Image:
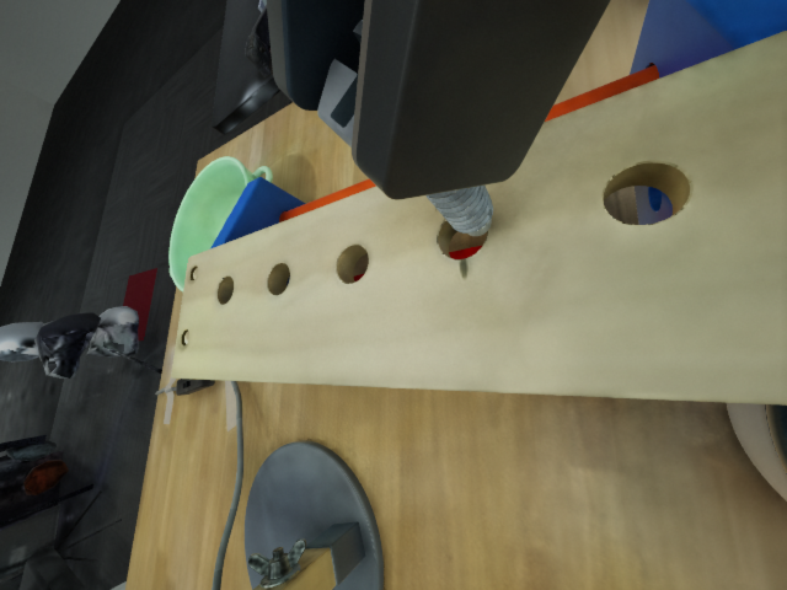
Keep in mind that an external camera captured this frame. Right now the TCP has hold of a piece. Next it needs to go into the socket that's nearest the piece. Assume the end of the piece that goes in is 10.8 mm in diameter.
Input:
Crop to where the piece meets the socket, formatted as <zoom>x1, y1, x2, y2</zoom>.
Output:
<zoom>390, 150, 550, 310</zoom>
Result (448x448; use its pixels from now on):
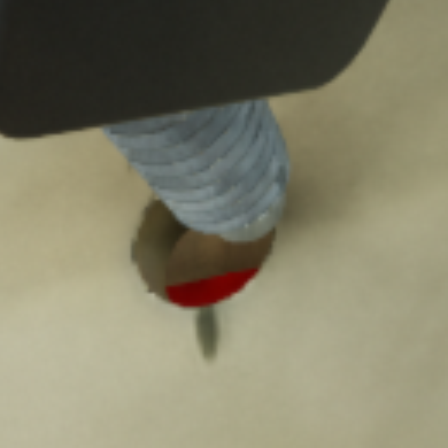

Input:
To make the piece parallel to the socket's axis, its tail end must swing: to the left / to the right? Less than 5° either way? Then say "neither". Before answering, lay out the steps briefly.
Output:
Bottom at x=247, y=208
10 mm back along its center line: x=220, y=167
If it were straight, that would be at x=219, y=163
The difference has a component of 0.7 px to the right
At about 11.8 px/mm, that's 0.7 / 11.8 = 0.1 mm
Its tail end leans asin(0.1 / 10) = 1° that way, so its bottom points to the left
=> neither

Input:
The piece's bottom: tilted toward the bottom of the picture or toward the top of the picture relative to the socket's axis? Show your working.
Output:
Bottom at x=247, y=208
10 mm back along its center line: x=220, y=167
If it were straight, that would be at x=219, y=163
The difference has a component of 3.3 px toward the bottom of the picture
At about 10.52 px/mm, that's 3.3 / 10.52 = 0.3 mm
Its tail end leans asin(0.3 / 10) = 2° that way, so its bottom points toward the top of the picture
=> up

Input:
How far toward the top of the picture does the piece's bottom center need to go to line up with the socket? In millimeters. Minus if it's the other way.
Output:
-1.3

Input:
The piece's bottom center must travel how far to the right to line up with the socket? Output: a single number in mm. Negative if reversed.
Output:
-5.3

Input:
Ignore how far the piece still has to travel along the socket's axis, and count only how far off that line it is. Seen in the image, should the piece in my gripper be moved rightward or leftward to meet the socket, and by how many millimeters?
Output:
Leftward, 5.3 mm
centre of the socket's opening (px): x=200, y=238
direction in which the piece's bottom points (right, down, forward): [0.49, 0.14, 0.86]
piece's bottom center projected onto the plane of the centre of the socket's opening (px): x=251, y=216
